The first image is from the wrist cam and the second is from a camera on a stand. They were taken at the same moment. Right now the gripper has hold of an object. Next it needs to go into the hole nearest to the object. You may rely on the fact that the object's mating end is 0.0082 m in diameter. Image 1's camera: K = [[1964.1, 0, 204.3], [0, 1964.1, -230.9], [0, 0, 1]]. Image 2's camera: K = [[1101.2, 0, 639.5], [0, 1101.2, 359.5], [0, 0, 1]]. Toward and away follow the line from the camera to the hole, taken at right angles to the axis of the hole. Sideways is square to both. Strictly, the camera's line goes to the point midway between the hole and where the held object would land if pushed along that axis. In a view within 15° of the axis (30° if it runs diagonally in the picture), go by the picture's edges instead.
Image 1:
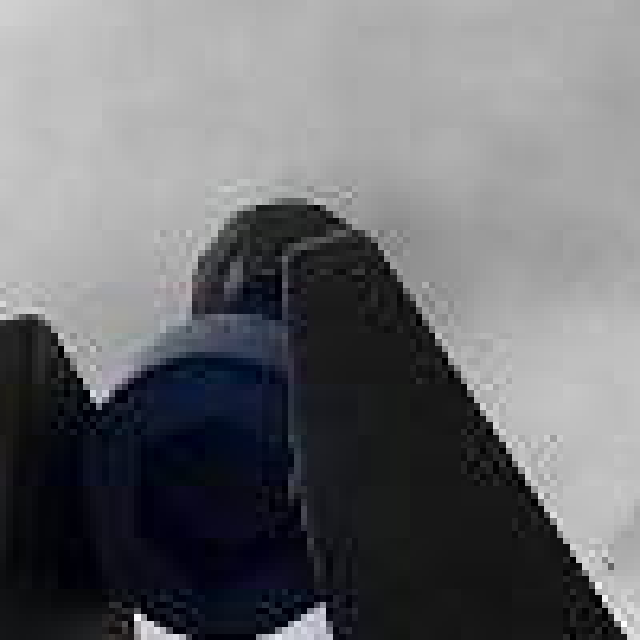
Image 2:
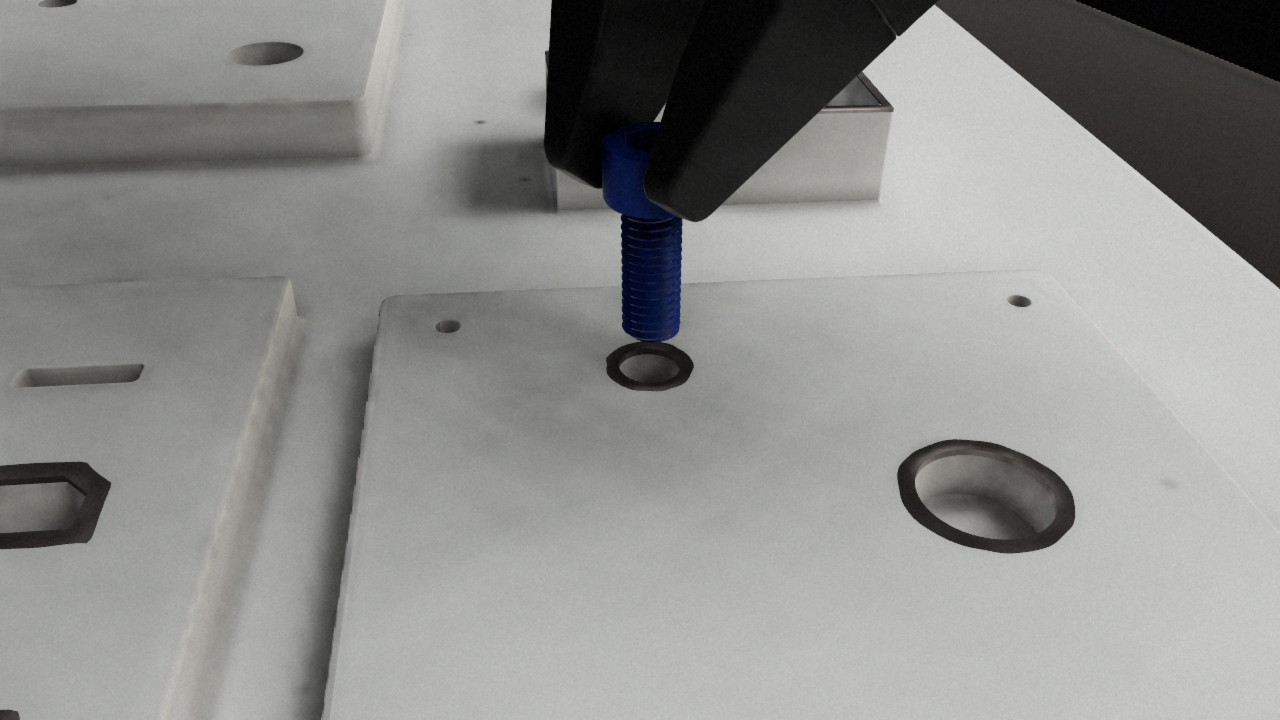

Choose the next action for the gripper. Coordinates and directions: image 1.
It's lined up and straight, so slide it straight in.
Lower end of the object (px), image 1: x=286, y=338
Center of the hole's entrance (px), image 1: x=293, y=306
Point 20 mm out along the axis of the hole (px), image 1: x=252, y=411
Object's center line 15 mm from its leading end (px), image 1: x=253, y=413
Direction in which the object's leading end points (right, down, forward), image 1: [0.15, 0.03, 0.99]
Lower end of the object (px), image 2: x=650, y=327
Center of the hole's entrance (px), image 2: x=649, y=365
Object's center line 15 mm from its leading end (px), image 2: x=651, y=233
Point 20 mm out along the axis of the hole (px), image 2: x=653, y=241
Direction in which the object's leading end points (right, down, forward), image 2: [0.00, 0.82, 0.57]
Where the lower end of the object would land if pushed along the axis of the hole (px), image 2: x=649, y=364
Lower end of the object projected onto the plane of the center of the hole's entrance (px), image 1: x=297, y=309
